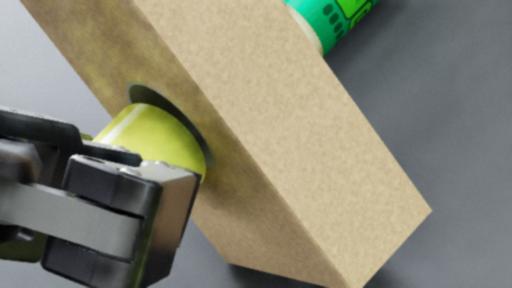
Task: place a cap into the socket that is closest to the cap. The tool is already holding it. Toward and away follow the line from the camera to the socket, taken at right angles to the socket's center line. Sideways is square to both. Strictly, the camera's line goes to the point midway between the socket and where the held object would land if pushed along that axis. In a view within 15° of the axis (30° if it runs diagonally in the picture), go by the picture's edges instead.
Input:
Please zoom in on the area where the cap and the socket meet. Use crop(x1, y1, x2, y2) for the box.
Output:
crop(70, 60, 270, 260)
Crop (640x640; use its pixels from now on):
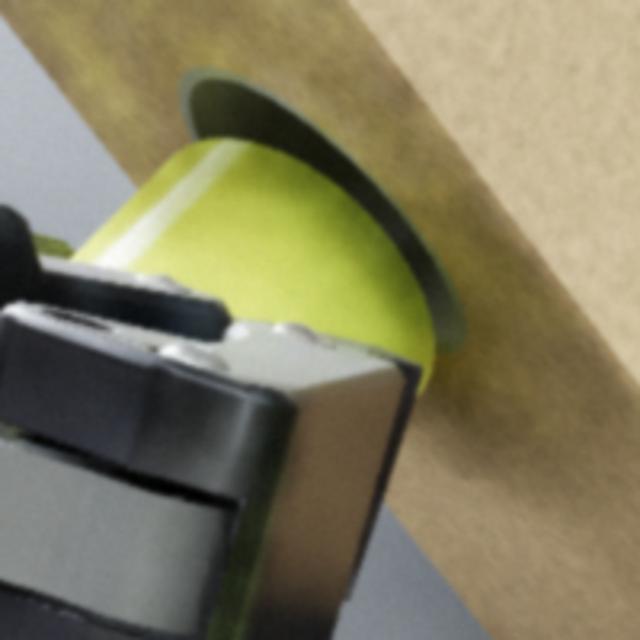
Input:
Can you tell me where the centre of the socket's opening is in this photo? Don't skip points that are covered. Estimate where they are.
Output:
(321, 211)
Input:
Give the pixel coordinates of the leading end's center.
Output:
(294, 277)
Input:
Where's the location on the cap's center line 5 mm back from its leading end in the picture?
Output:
(262, 310)
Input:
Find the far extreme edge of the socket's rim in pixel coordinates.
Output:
(282, 250)
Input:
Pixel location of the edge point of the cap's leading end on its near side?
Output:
(364, 207)
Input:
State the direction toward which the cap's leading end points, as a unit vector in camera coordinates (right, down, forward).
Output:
[0.55, -0.59, 0.59]
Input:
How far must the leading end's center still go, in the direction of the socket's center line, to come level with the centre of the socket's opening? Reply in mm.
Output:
4 mm
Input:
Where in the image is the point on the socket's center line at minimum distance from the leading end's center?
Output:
(288, 244)
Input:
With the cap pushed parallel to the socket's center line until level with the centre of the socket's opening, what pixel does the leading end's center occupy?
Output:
(327, 244)
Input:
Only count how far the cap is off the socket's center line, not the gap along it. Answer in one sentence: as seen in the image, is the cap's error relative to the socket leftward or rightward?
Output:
Its error is rightward.
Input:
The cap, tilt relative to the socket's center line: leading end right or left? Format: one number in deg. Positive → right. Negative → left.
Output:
-0.3
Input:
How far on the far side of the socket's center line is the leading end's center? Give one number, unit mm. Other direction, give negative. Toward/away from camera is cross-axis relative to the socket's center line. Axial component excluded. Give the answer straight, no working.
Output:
5
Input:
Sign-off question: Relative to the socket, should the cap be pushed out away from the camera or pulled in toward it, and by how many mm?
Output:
In toward the camera, 5 mm
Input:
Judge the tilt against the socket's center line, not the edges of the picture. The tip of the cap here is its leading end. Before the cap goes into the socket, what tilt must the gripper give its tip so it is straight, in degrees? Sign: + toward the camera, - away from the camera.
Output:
+16.5°
